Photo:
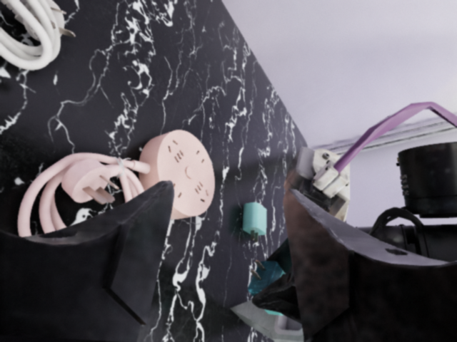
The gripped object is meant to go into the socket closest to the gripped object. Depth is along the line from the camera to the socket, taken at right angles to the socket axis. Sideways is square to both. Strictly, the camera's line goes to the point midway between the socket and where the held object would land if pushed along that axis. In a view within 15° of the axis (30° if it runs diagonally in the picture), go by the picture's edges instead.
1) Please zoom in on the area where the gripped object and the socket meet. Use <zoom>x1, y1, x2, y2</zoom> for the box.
<zoom>210, 222, 330, 342</zoom>
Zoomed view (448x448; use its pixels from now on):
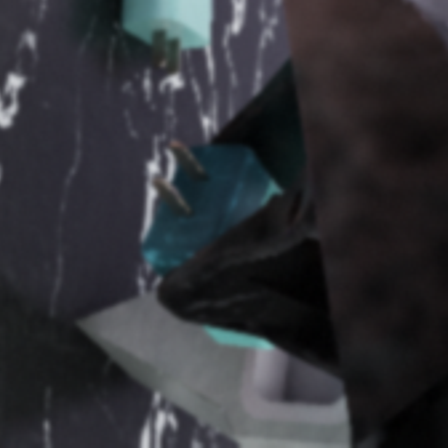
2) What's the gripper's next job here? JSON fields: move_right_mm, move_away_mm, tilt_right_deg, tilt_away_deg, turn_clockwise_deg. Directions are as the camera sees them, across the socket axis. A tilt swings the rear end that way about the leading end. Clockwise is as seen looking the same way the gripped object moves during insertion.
{"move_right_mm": 1.6, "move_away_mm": -1.7, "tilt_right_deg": -1, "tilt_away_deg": -11, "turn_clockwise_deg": -9}
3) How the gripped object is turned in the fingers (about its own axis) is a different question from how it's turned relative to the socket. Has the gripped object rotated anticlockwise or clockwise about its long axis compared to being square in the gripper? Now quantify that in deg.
Clockwise, 10°
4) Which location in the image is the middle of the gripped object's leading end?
(266, 291)
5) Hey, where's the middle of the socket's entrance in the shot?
(304, 329)
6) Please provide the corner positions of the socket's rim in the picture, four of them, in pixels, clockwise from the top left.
(269, 261), (356, 262), (345, 407), (250, 400)
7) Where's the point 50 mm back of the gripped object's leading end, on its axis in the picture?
(185, 187)
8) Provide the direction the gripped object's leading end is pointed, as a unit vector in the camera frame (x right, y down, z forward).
[0.54, 0.77, 0.35]
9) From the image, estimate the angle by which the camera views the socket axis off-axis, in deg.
32°
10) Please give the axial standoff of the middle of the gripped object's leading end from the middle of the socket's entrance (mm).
26 mm
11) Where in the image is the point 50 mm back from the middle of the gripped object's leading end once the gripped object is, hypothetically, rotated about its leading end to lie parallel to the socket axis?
(199, 207)
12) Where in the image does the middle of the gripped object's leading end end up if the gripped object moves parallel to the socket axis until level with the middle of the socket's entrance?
(297, 329)
